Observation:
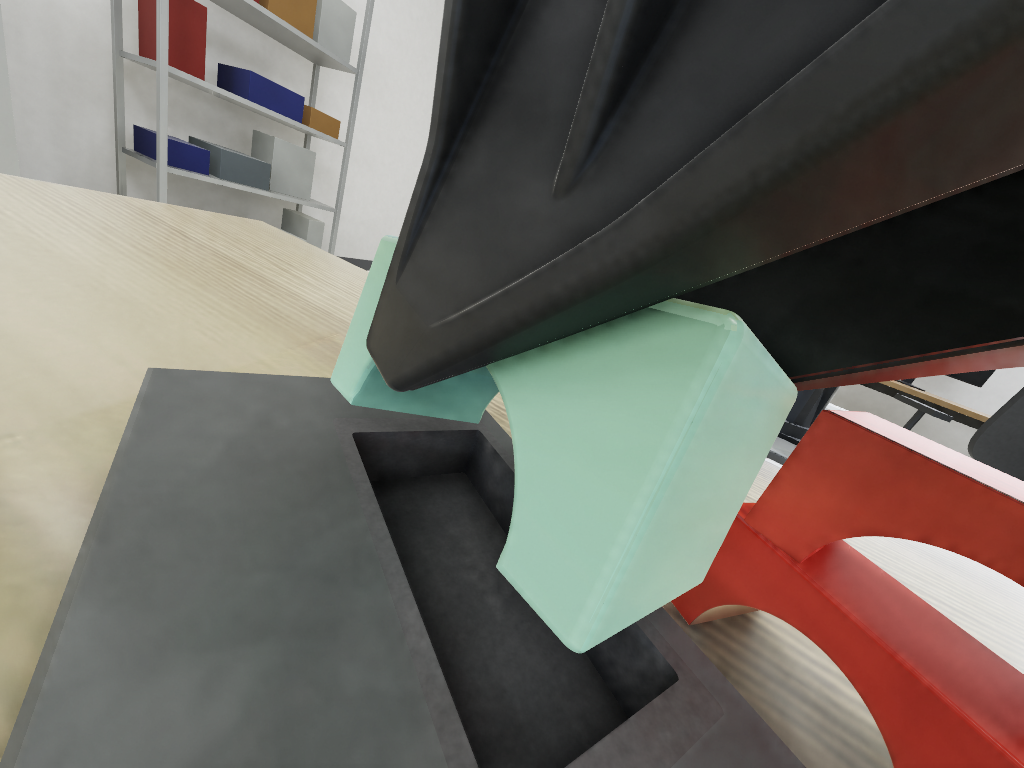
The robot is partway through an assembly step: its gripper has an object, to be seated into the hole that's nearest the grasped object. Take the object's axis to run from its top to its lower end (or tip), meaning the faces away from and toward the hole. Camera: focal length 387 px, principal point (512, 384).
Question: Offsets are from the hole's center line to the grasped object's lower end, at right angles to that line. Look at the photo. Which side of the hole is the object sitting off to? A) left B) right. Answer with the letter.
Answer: A
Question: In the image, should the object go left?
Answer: No
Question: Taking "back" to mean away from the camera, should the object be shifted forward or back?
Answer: back
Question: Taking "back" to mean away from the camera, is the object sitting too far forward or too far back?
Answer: too far forward
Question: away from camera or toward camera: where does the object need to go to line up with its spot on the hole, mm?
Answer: away from camera, 1.3 mm
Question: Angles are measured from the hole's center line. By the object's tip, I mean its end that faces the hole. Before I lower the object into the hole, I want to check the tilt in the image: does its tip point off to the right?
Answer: No
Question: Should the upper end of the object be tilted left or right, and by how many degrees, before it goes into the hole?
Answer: Left, 2 degrees
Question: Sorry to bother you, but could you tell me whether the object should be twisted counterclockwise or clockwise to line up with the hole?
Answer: Clockwise
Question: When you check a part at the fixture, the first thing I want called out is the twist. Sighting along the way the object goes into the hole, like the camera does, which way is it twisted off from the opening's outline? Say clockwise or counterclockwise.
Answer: counterclockwise
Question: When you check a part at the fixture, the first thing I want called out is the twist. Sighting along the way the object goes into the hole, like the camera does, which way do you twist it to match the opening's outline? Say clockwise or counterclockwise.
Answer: clockwise
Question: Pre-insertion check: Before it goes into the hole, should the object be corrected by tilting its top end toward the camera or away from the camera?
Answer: Its top end should be tilted 13° toward the camera.
